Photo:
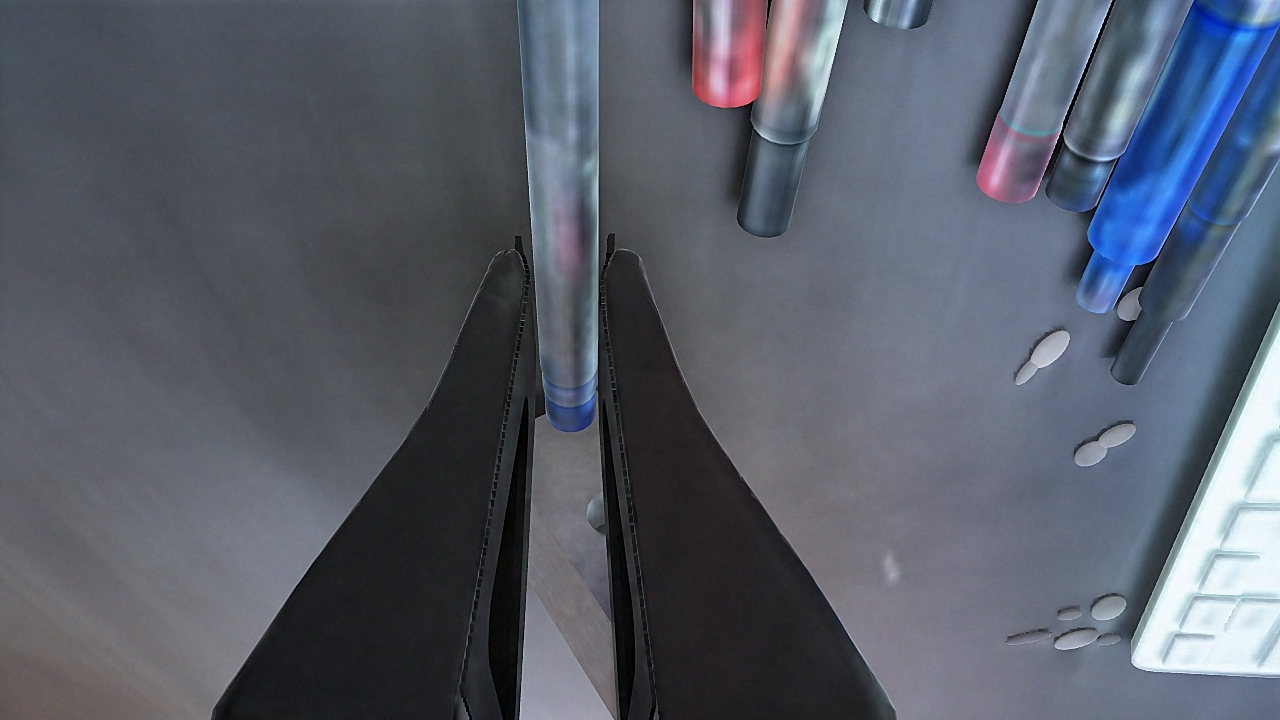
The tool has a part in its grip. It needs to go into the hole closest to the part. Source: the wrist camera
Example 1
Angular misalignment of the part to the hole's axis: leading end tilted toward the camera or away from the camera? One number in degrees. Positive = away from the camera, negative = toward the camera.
0.5
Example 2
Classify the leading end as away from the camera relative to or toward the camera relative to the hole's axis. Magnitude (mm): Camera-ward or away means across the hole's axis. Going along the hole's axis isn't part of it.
4.0 mm away
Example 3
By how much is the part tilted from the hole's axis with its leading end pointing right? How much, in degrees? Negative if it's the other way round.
0.0
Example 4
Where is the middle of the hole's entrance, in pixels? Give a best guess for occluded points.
x=614, y=512
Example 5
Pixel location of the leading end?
x=570, y=414
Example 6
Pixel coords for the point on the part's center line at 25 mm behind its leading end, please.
x=567, y=303
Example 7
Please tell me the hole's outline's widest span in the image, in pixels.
56
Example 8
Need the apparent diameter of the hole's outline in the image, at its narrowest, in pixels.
47
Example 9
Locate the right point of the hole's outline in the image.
x=642, y=512
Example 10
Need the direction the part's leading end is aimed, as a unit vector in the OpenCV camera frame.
[-0.03, 0.64, 0.77]
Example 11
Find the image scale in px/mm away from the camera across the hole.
5.1
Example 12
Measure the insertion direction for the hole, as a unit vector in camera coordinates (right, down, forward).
[-0.03, 0.64, 0.76]
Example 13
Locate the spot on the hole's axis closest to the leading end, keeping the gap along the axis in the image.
x=616, y=435
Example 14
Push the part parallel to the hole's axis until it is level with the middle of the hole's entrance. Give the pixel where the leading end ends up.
x=573, y=492
